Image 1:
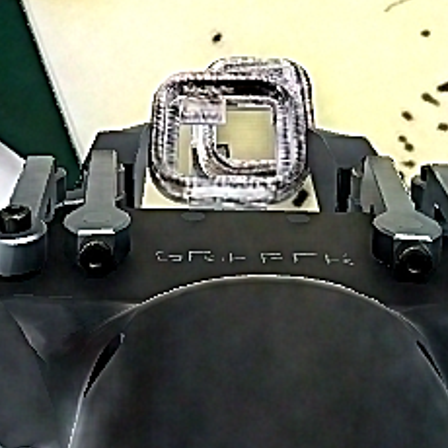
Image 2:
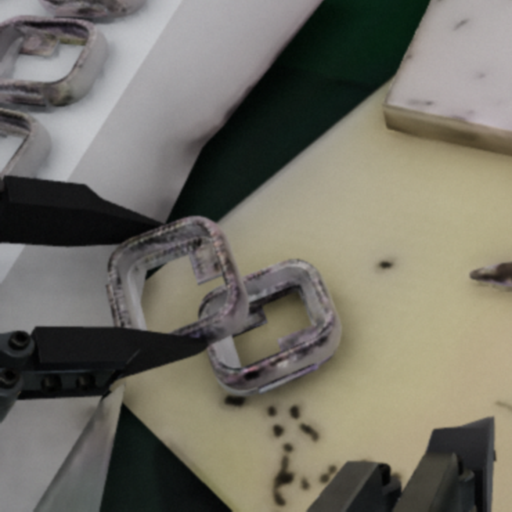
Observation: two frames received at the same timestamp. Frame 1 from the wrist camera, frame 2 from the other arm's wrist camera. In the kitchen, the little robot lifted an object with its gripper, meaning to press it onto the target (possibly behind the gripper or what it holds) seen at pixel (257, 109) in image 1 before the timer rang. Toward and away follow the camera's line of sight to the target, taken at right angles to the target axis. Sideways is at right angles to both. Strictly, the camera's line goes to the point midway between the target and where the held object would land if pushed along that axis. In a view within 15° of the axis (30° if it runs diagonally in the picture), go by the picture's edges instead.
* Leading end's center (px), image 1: [227, 143]
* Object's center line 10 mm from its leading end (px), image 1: [228, 128]
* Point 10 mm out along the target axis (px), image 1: [260, 94]
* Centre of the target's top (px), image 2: [265, 315]
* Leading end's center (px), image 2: [182, 293]
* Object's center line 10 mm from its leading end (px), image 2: [173, 280]
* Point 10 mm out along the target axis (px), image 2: [259, 303]
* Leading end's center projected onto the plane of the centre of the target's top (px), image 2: [197, 313]
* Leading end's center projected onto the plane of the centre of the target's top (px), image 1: [225, 167]
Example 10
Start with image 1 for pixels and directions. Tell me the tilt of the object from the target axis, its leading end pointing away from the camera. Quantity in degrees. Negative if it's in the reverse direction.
1
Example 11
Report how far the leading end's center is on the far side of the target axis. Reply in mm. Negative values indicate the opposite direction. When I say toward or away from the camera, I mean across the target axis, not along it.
-24.8
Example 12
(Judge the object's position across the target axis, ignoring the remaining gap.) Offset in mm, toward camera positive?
24.8 mm
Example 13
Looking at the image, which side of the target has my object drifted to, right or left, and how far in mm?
Left, 9.3 mm
